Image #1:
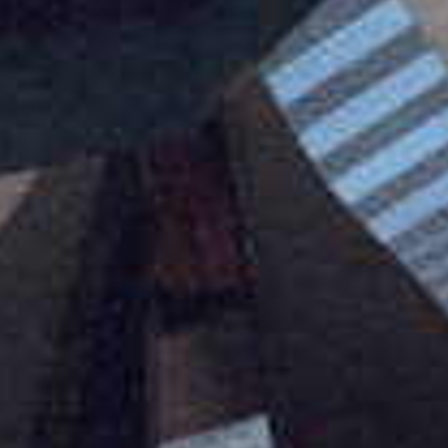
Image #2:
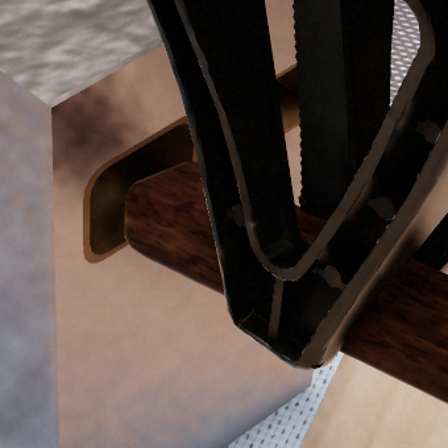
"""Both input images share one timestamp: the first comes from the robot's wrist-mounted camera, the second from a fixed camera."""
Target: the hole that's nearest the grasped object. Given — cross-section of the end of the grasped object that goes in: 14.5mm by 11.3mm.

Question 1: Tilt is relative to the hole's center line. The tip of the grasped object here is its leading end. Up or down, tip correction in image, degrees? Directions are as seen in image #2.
Up 9°
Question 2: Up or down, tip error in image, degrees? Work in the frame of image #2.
Down 9°
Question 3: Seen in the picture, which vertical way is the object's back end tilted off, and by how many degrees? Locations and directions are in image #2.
Up, 9°
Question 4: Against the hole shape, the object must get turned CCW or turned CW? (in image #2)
CCW
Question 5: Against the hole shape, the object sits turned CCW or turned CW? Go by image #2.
CW
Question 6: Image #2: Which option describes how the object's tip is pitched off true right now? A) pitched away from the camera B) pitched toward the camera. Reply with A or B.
A
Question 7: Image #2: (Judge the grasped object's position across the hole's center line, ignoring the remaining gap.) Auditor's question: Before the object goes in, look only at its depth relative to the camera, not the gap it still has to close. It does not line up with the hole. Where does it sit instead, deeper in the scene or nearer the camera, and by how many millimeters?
Nearer the camera, 3.2 mm
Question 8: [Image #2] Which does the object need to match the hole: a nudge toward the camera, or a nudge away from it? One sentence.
It needs a nudge away from the camera.
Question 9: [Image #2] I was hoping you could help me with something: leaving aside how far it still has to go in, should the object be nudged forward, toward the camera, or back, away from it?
back
